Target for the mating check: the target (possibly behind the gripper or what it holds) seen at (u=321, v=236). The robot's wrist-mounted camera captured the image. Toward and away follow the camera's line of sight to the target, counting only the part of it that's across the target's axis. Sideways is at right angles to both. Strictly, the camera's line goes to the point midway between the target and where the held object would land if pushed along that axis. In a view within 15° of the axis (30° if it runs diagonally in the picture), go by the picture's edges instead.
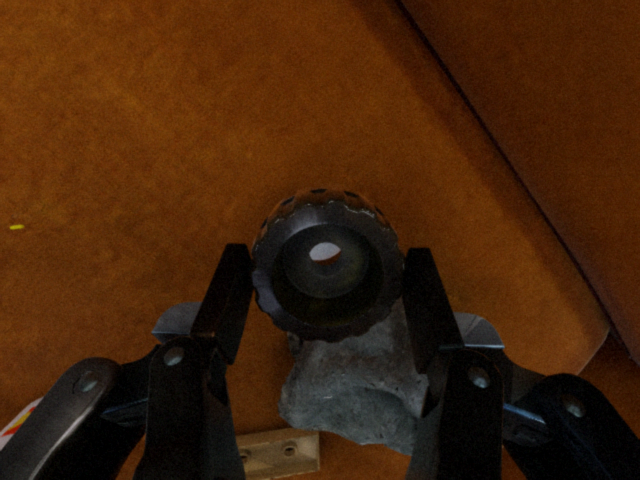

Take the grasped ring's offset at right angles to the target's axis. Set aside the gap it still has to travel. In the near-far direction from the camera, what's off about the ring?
It's too far from the camera.
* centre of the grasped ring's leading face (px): (325,249)
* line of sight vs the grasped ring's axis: 20°
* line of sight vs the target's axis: 18°
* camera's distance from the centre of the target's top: 13.2 cm
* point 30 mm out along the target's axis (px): (331,258)
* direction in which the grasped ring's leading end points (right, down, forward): [-0.01, -0.30, 0.95]
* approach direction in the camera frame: [-0.12, -0.29, 0.95]
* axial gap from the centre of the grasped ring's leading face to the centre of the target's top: 9 mm
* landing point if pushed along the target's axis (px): (322,244)
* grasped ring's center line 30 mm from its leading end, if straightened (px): (336,276)
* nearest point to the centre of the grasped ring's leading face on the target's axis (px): (323,241)
